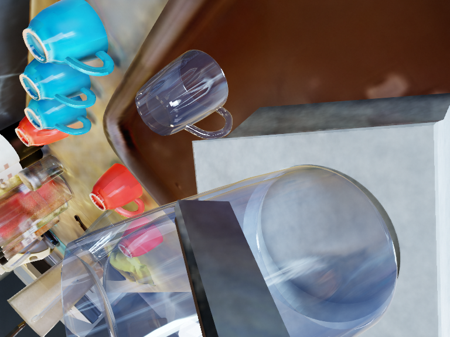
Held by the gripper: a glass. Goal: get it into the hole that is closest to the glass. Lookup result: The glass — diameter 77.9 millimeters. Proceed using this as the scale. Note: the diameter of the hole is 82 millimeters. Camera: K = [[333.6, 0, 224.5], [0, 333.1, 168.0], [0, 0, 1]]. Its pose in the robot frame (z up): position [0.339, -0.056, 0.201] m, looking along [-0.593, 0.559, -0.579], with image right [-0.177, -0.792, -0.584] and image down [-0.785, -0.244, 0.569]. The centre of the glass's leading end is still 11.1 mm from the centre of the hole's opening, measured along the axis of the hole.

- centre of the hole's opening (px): (310, 244)
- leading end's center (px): (314, 247)
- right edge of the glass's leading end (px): (398, 279)
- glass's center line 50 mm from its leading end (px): (233, 280)
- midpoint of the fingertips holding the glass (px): (169, 276)
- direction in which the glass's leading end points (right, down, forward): [0.78, -0.11, 0.62]
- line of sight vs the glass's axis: 41°
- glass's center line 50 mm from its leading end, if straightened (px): (260, 294)
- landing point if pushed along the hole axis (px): (322, 239)

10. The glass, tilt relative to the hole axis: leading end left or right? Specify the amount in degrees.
right, 15°

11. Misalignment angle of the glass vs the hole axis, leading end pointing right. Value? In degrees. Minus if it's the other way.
15

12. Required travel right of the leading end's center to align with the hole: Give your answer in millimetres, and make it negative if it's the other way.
-6.1

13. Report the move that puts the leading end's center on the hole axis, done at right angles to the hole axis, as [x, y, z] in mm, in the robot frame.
[-4.1, 5.5, 2.2]

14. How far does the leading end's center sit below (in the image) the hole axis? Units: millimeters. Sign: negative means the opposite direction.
-3.8

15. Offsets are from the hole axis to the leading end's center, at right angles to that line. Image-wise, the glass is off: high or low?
High

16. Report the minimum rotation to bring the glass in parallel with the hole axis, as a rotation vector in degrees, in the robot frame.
[13, 2, -7]

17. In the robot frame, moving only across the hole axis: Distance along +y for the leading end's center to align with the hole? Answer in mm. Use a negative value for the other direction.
5.5

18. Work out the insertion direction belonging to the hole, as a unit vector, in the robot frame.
[-0.46, 0.01, -0.89]
